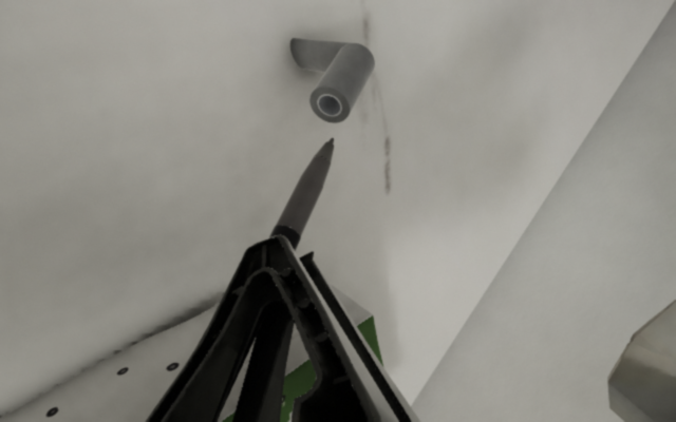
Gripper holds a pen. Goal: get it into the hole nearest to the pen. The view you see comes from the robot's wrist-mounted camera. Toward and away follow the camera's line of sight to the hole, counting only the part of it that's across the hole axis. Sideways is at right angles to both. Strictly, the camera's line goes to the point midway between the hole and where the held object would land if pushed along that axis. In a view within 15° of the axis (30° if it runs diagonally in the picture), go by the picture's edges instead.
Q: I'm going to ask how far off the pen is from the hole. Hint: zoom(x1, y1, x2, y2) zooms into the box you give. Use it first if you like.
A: zoom(250, 70, 400, 220)
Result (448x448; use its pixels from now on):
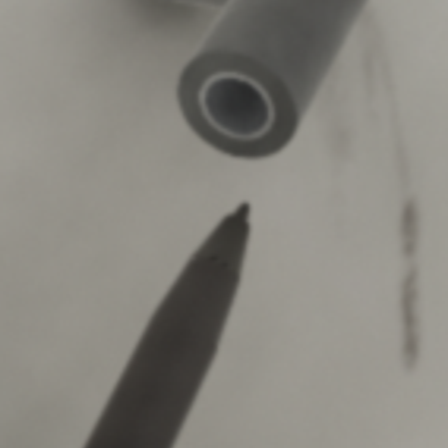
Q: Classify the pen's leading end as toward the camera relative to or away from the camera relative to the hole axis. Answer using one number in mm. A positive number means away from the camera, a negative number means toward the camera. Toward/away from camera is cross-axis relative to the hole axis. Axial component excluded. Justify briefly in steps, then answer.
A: Leading end at [246, 203], hole at [236, 106]
Gap along the axis ≈ 2.8 mm
Pushed straight in, it lands at [254, 190]
Its miss has a component of 63.0 px away from the camera
Scale that way ≈ 6.04 px/mm
Offset = 63.0 / 6.04 = 10.4 mm
Answer: 10.4
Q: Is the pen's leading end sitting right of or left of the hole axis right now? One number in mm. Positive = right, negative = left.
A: 7.0
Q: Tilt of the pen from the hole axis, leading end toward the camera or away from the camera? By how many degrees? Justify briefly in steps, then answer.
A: If it were straight, the pen would be seen about 44° from end-on
It's seen about 54° from end-on
Its back end leans 54 - 44 = 10° away from the camera, so its leading end points toward the camera
Answer: 10° toward
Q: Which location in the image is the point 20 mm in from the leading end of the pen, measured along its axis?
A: [187, 325]
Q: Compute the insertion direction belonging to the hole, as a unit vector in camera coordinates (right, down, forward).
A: [0.33, -0.71, 0.62]
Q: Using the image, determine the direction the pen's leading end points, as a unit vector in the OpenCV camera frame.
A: [0.35, -0.81, 0.48]
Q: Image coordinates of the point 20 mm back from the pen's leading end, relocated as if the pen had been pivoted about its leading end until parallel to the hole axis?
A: [189, 307]
